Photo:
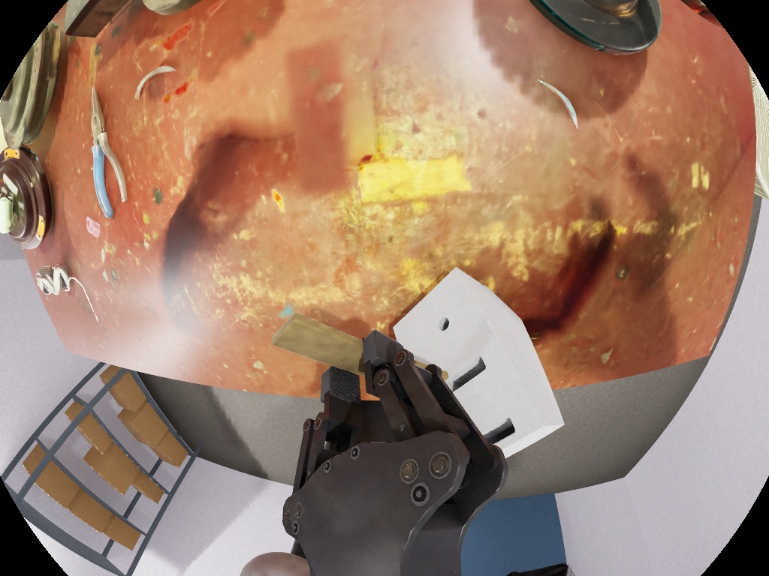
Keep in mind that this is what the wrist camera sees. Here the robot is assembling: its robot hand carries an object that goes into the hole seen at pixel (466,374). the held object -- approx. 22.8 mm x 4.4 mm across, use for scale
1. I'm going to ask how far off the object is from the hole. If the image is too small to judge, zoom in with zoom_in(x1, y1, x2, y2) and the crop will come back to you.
zoom_in(270, 270, 520, 520)
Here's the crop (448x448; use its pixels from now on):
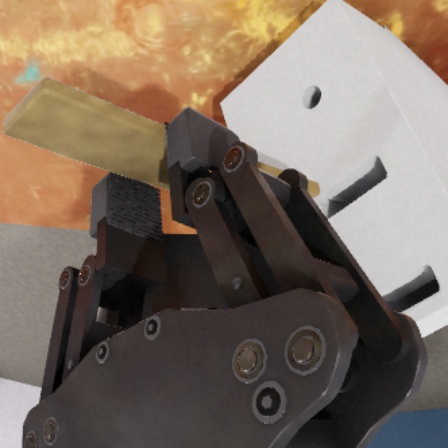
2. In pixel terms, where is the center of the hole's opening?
(351, 187)
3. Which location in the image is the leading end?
(294, 201)
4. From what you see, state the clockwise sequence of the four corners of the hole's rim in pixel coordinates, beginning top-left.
(317, 198), (377, 153), (388, 176), (326, 220)
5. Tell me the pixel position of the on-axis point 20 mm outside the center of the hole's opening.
(314, 178)
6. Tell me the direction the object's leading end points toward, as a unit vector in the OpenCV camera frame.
[0.74, 0.41, 0.54]
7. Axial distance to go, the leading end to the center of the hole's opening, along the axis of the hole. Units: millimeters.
13.1 mm
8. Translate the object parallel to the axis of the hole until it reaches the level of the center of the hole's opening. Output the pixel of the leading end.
(319, 206)
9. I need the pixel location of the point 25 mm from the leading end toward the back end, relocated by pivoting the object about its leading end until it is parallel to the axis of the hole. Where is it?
(240, 189)
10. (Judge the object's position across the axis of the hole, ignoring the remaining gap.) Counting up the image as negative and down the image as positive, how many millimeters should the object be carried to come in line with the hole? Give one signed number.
-8.8 mm
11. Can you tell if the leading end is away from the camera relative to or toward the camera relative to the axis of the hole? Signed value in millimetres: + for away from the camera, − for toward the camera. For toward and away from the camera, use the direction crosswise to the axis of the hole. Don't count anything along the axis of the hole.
11.7
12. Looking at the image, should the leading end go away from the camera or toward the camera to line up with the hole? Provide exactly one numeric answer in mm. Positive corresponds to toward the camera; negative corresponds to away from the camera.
11.7
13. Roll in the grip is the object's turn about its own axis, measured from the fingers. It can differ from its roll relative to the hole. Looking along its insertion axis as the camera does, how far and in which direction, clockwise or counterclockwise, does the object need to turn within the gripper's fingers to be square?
It needs to turn 10° counterclockwise in the fingers.
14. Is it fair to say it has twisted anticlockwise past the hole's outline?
No
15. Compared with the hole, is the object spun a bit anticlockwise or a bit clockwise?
clockwise
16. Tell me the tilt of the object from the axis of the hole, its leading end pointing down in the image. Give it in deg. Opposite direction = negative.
3
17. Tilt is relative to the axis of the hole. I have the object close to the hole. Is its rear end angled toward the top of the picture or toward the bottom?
Top
